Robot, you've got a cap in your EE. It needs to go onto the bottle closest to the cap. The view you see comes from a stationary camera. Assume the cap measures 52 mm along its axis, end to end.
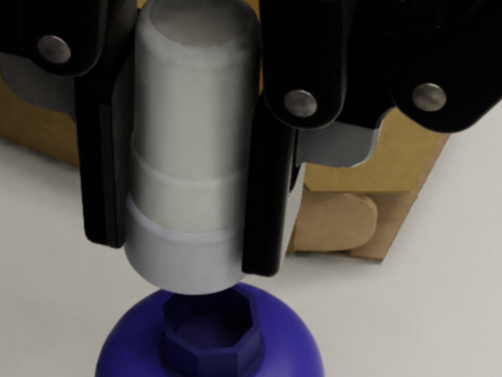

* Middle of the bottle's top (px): [211, 315]
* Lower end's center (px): [193, 244]
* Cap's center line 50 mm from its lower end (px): [199, 22]
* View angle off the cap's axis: 43 degrees
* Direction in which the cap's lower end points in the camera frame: [-0.14, 0.65, 0.75]
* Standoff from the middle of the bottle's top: 20.6 mm
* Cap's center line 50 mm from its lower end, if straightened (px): [189, 38]
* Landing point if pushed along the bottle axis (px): [194, 309]
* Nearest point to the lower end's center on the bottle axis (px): [211, 251]

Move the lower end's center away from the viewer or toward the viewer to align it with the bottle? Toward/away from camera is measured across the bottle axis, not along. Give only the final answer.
Toward

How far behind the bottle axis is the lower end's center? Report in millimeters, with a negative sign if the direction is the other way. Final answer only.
1.5

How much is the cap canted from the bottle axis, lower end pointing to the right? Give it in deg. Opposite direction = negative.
-2

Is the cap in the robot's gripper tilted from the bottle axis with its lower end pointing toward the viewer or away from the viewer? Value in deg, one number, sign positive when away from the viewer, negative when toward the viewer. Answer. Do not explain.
-4

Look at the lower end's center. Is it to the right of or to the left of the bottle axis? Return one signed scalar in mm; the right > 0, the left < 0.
-3.4
